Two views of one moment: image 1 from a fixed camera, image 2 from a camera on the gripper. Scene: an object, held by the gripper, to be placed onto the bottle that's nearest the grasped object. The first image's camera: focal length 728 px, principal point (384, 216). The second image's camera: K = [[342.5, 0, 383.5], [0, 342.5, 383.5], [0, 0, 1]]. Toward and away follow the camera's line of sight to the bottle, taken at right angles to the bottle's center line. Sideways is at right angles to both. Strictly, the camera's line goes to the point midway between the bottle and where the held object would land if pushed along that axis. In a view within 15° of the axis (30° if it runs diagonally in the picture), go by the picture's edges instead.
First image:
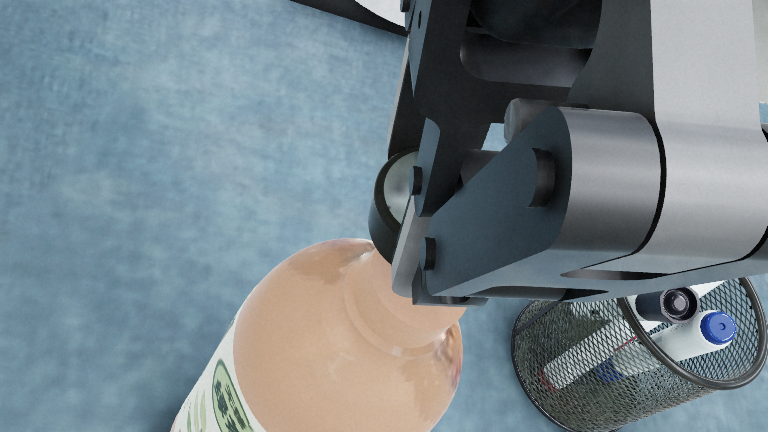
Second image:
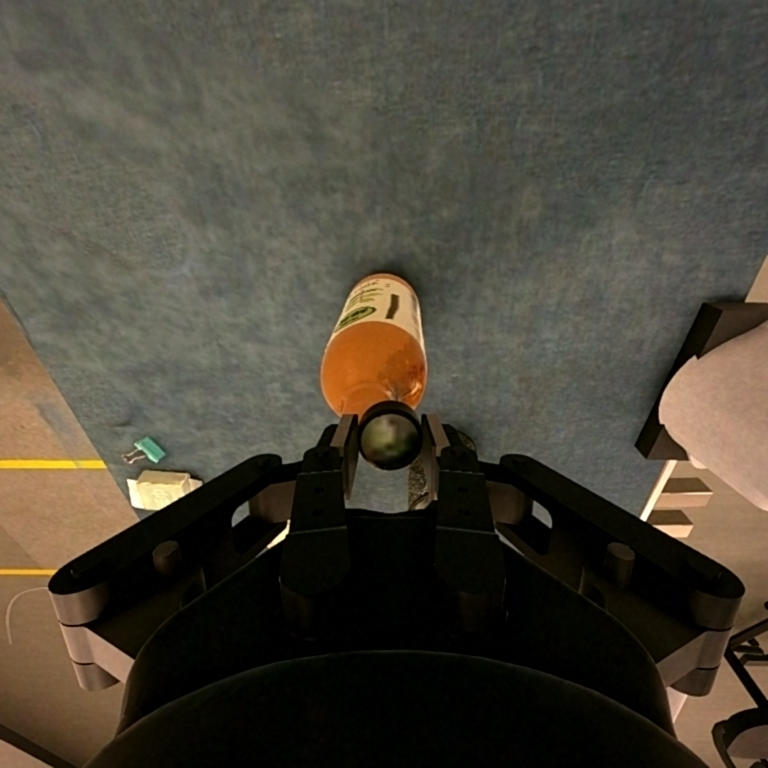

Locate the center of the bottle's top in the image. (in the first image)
(421, 278)
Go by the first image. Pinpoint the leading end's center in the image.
(428, 228)
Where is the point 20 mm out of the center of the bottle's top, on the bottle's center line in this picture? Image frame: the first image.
(460, 238)
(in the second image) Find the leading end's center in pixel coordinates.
(389, 429)
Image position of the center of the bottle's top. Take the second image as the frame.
(367, 422)
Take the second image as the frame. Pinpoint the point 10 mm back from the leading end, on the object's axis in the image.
(389, 437)
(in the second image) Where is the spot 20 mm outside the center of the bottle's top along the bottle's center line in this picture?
(363, 449)
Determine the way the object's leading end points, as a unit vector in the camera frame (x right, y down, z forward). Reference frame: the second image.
[0.03, -0.24, 0.97]
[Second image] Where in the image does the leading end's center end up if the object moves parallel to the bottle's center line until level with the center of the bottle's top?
(390, 423)
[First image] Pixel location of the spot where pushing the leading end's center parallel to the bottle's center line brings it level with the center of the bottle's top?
(420, 237)
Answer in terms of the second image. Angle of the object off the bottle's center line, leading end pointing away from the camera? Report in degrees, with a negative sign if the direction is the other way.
16
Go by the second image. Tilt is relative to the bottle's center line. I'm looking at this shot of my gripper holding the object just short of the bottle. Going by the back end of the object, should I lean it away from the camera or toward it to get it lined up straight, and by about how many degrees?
Away from the camera, 16°
